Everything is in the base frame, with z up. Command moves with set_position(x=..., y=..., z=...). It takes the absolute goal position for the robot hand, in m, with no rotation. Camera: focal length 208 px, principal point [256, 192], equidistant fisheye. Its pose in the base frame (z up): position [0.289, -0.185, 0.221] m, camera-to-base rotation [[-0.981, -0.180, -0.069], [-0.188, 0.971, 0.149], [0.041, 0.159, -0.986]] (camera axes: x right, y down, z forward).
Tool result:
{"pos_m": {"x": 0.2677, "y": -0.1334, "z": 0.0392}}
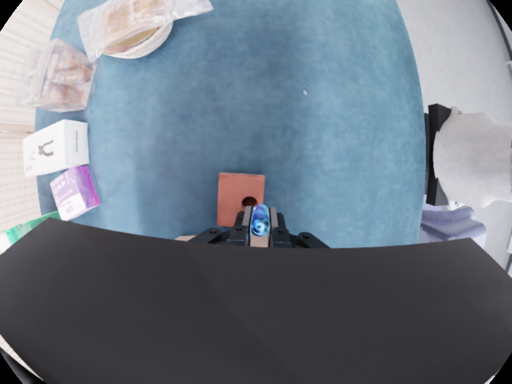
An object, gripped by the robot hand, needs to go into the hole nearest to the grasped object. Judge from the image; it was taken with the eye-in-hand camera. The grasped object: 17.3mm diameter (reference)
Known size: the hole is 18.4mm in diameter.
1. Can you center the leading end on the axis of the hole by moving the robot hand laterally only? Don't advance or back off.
set_position(x=0.2789, y=-0.1337, z=0.0392)

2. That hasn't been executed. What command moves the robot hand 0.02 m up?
set_position(x=0.2677, y=-0.1334, z=0.0592)
